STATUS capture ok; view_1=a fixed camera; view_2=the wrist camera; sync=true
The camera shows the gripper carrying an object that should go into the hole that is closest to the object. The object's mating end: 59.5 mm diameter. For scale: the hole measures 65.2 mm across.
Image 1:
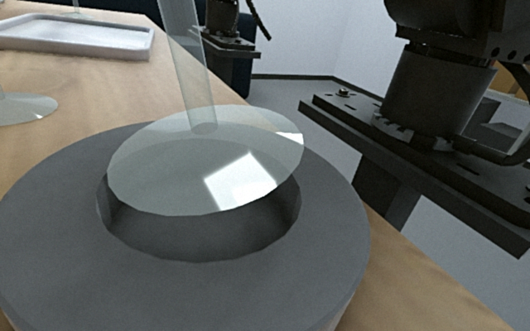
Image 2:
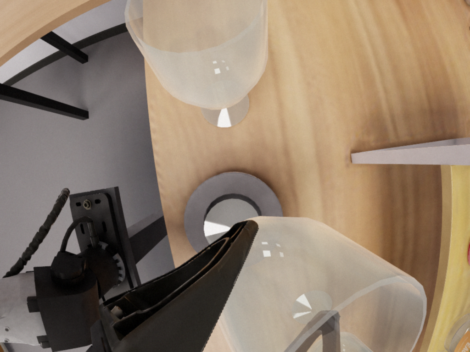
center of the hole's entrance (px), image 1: [207, 182]
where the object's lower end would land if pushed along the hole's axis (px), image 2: [233, 223]
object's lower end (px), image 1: [208, 144]
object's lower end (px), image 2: [232, 227]
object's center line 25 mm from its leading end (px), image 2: [237, 233]
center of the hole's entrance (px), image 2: [233, 223]
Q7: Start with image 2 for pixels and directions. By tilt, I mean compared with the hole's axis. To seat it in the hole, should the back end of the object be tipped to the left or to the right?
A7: left
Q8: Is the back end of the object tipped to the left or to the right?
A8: right
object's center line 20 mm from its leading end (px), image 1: [194, 83]
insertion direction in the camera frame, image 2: [0.03, -0.05, 1.00]
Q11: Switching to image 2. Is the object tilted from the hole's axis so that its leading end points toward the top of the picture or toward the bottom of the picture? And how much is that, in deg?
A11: down, 1.2 deg
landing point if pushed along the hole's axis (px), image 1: [207, 180]
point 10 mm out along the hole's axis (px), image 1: [208, 157]
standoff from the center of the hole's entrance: 14 mm
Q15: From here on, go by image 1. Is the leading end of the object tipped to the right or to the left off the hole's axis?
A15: right
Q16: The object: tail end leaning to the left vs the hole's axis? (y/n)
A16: yes
